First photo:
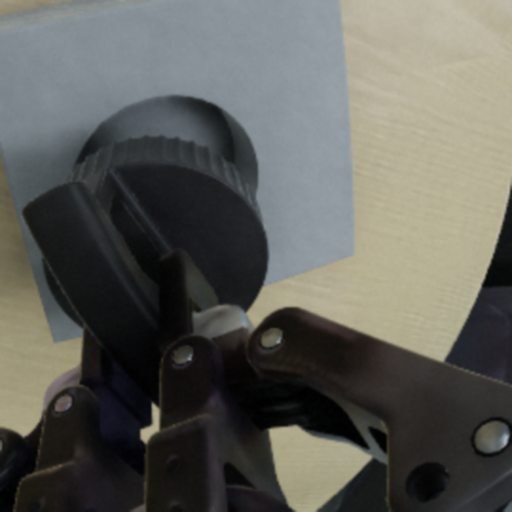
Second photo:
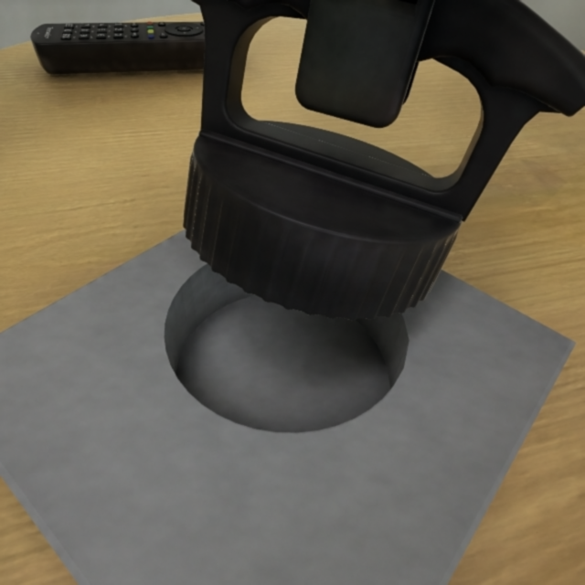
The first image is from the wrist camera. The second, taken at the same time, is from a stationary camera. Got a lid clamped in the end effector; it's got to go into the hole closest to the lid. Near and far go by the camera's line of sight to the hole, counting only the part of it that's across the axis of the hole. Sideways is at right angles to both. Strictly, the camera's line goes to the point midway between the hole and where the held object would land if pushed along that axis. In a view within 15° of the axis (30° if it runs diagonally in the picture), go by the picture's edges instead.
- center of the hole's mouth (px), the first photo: [167, 189]
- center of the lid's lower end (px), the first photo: [155, 232]
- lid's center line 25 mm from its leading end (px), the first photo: [155, 273]
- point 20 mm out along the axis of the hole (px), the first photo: [182, 212]
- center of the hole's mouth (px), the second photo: [288, 321]
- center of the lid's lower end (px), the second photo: [311, 239]
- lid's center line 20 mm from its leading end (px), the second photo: [331, 170]
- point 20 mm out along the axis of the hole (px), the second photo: [292, 272]
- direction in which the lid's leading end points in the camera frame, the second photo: [-0.23, 0.79, 0.57]
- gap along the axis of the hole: 24 mm
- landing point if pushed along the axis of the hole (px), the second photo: [304, 297]
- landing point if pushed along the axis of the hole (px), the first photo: [139, 203]

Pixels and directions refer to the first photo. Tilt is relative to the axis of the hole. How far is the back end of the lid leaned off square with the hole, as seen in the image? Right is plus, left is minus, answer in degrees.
-13°

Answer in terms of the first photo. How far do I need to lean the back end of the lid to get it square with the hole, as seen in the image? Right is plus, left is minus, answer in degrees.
13°
